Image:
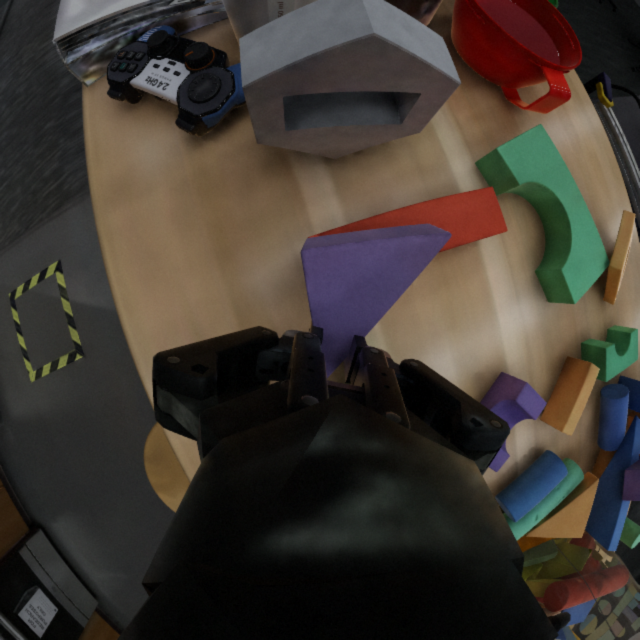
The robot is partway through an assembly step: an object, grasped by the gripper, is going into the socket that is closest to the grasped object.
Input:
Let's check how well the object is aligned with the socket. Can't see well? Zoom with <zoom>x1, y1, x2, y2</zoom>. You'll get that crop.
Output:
<zoom>110, 10, 490, 390</zoom>
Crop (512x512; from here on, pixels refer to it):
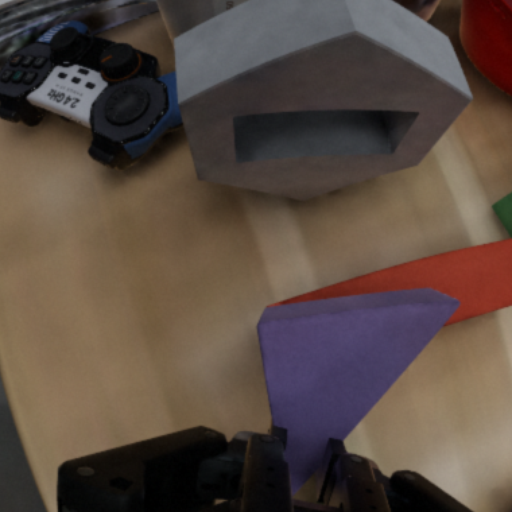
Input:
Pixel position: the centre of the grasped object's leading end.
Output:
(354, 301)
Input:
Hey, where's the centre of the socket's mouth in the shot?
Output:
(323, 134)
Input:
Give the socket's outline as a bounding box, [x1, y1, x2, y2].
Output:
[232, 112, 420, 163]
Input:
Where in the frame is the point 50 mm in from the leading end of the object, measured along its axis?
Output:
(365, 417)
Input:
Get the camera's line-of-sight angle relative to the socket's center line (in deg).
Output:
59 degrees
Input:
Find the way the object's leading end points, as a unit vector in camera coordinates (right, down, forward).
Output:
[-0.15, -0.91, -0.39]
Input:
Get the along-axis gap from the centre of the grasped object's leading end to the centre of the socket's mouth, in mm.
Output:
76.1 mm
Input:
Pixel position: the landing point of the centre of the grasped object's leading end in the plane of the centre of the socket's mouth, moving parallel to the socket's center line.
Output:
(323, 134)
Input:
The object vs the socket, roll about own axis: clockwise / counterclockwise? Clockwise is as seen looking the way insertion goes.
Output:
counterclockwise
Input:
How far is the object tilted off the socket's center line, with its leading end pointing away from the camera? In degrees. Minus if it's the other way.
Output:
-17
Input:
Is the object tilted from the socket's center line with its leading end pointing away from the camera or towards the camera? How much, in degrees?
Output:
towards, 17 degrees
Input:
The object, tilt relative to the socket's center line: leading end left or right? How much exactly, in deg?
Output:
right, 2 degrees
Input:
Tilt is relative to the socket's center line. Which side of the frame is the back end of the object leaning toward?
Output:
Left
